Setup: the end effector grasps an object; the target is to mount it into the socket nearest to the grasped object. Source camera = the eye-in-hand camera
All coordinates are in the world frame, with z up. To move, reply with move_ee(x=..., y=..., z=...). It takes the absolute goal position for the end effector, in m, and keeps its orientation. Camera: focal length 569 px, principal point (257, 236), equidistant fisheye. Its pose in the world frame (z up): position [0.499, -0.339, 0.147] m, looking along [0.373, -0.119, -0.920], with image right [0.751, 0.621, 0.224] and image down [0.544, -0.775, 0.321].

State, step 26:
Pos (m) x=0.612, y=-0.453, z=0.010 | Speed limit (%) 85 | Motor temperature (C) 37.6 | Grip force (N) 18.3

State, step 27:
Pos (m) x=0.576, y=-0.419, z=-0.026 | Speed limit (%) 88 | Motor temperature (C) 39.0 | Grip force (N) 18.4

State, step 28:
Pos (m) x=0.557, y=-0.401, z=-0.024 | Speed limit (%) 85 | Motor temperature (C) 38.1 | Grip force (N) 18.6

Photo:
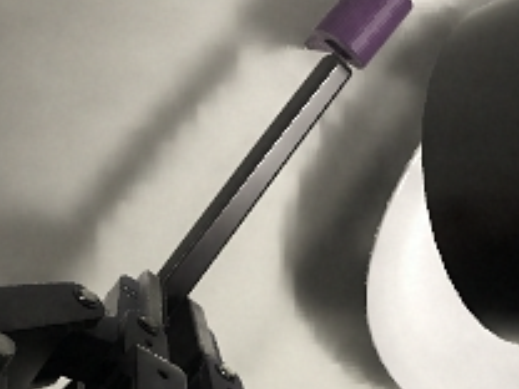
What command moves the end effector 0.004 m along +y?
move_ee(x=0.557, y=-0.397, z=-0.024)
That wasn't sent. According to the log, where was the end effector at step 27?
x=0.576, y=-0.419, z=-0.026
